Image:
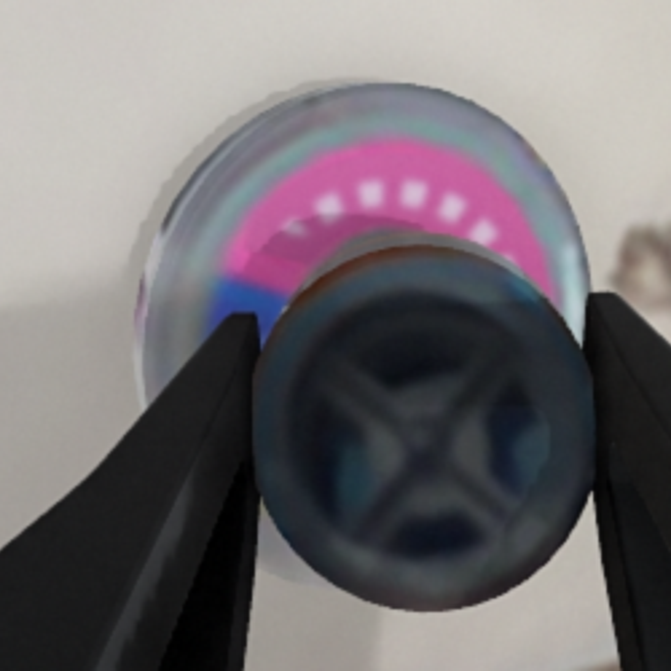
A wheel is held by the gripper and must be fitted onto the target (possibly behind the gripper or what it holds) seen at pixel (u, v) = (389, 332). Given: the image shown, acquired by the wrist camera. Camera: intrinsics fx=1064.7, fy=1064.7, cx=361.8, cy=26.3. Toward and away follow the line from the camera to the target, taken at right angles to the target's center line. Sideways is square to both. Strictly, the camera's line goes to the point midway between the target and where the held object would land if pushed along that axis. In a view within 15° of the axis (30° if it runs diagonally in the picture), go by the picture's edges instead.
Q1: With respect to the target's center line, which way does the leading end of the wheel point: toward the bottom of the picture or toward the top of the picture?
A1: up

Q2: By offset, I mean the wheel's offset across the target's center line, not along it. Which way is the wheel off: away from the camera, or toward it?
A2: away

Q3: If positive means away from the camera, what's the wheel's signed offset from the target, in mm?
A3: +3.2 mm

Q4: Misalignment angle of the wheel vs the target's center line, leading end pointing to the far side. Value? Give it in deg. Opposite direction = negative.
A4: +20

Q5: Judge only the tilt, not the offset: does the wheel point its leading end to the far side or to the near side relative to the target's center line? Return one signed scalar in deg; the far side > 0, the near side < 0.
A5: +20

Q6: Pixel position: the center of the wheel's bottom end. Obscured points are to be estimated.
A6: (420, 399)

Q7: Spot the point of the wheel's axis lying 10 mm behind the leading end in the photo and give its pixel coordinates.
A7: (422, 430)

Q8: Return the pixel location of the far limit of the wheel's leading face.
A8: (559, 499)

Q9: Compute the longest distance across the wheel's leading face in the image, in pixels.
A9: 340 px

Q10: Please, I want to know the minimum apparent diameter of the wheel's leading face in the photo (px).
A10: 324 px

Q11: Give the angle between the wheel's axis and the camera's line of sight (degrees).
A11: 17°

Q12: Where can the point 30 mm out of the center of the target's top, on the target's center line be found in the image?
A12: (519, 402)

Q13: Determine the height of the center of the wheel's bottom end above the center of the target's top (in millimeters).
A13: 8.1 mm

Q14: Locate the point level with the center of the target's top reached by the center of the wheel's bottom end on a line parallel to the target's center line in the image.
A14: (392, 381)

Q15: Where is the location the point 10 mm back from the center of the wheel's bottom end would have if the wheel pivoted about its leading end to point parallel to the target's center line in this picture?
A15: (462, 426)

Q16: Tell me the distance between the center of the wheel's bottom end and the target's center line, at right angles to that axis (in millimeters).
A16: 5.6 mm
